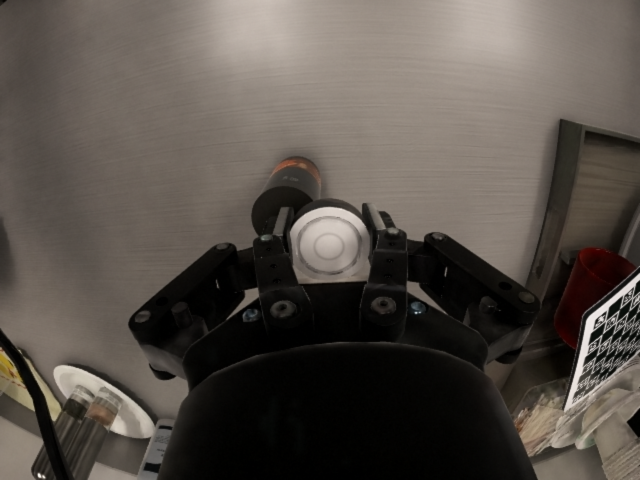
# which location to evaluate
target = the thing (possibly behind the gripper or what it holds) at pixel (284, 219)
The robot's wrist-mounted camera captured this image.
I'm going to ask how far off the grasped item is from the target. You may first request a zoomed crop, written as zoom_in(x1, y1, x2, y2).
zoom_in(210, 90, 490, 370)
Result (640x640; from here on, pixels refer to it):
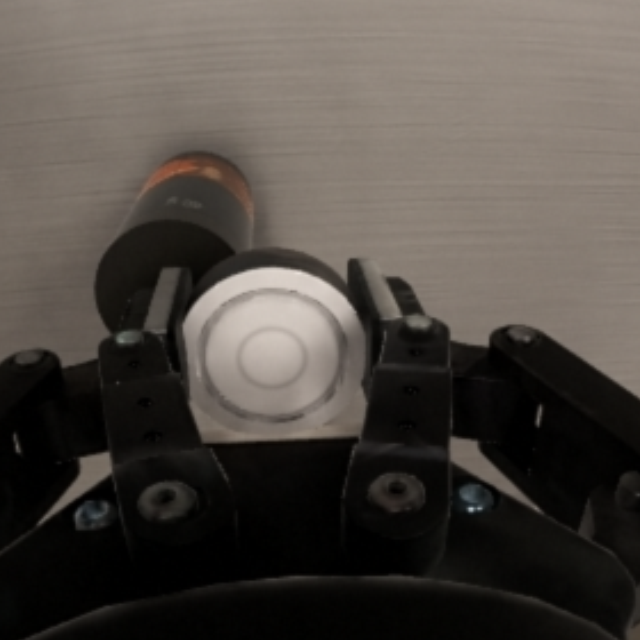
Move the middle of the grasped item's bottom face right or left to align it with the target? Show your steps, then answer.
Leading end at [271, 332], target at [171, 295]
Gap along the axis ≈ 22.6 mm
Pushed straight on, it lands at [270, 292]
Its miss has a component of 98.2 px right
Scale that way ≈ 3.92 px/mm
Offset = 98.2 / 3.92 = 25.1 mm
So: left
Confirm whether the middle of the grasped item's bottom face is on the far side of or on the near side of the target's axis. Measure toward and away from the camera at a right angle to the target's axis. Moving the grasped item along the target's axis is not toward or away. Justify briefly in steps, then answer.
Leading end at [271, 332], target at [171, 295]
Gap along the axis ≈ 22.6 mm
Pushed straight on, it lands at [270, 292]
Its miss has a component of 14.9 px to the near side
Scale that way ≈ 3.6 px/mm
Offset = 14.9 / 3.6 = 4.1 mm
So: near side
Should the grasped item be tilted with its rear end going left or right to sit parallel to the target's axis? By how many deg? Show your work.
Leading end at [271, 332]
10 mm back along its center line: [272, 352]
If it were straight, that would be at [272, 352]
The difference has a component of 0.1 px left
At about 4.66 px/mm, that's 0.1 / 4.66 = 0.0 mm
Its rear end leans asin(0.0 / 10) = 0° that way
So: 0°
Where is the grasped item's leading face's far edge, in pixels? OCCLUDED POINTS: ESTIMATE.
[259, 407]
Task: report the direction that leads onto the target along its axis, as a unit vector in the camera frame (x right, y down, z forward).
[0.01, -0.46, 0.89]
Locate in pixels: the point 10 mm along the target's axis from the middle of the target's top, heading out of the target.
[166, 311]
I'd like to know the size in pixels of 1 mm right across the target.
3.9
